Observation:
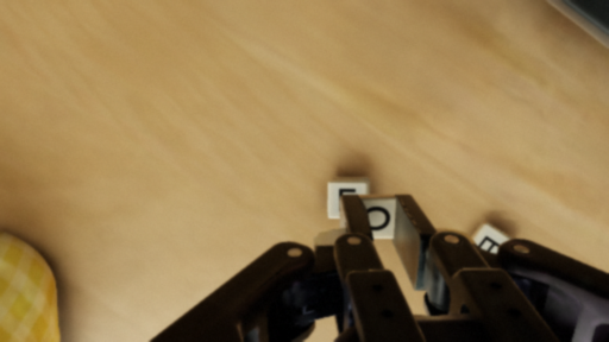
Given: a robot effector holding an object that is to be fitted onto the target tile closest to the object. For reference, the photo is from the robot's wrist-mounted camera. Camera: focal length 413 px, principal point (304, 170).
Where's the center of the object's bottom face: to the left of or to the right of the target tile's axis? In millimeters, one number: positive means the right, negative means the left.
10.1
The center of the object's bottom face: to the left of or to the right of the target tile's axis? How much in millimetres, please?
10.1 mm right
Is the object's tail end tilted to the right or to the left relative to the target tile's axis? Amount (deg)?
Hard to tell from this view: probably between 12 degrees left and 17 degrees right. I'd look again from closer, or from another side.
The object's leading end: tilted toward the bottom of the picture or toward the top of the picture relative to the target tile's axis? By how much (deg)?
Can't tell exactly from this view: probably between 34 degrees up and 5 degrees up. I'd look again from closer, or from another side.
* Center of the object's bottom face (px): (374, 214)
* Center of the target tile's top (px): (347, 200)
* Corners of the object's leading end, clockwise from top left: (352, 193), (398, 193), (394, 234), (350, 234)
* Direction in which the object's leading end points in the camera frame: [-0.02, -0.33, 0.94]
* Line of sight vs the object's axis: 27 degrees
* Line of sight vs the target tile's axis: 14 degrees
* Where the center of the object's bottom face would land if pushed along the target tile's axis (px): (368, 199)
